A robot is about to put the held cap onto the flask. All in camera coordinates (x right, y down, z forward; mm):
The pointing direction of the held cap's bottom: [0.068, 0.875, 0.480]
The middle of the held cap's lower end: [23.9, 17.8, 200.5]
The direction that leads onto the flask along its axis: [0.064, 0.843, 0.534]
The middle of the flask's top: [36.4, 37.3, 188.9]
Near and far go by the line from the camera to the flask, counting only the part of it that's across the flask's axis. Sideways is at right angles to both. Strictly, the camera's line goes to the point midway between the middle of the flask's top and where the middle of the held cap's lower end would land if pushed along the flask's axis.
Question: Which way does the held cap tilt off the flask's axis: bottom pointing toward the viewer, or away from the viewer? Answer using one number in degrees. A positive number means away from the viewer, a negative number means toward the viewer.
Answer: -4
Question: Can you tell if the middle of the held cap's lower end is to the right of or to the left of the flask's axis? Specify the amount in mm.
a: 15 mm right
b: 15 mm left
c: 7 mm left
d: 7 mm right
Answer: b
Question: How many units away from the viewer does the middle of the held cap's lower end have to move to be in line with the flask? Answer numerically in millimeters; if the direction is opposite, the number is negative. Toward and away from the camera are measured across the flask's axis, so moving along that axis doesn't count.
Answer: -18
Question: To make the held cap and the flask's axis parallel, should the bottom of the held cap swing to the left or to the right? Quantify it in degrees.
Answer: left, 1°
